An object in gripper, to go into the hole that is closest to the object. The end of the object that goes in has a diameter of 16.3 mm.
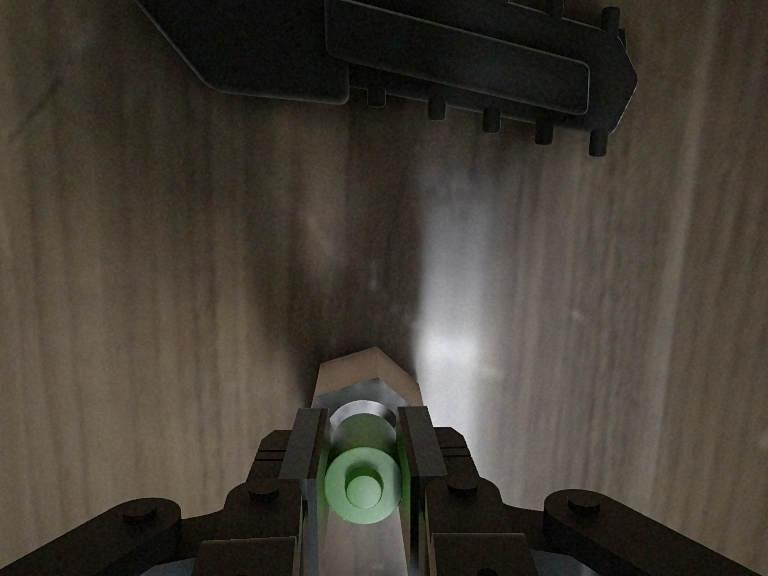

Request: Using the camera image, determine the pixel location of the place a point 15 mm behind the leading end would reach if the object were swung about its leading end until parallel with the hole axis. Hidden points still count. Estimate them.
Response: (364, 475)
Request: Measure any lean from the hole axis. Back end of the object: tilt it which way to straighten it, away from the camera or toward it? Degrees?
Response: Away from the camera, 5.9°
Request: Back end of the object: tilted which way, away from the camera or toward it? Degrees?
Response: Toward the camera, 5.9°
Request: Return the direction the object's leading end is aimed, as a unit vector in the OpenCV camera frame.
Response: [-0.03, -0.10, 0.99]
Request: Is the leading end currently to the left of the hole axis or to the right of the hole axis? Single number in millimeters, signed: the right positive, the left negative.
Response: 0
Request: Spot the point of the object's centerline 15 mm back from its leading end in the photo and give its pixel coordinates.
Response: (364, 468)
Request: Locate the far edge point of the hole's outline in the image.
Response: (363, 473)
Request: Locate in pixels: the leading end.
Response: (364, 445)
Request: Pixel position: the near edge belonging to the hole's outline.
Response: (363, 400)
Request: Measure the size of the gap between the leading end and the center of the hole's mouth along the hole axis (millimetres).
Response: 4 mm
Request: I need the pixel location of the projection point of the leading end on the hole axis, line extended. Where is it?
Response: (363, 444)
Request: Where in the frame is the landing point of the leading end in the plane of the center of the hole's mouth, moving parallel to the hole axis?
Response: (364, 438)
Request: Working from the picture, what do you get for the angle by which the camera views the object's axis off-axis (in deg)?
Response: 18.7°
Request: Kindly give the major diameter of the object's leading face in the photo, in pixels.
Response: 68 px
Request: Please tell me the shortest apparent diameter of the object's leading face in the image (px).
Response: 66 px
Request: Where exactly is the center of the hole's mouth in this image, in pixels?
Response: (363, 437)
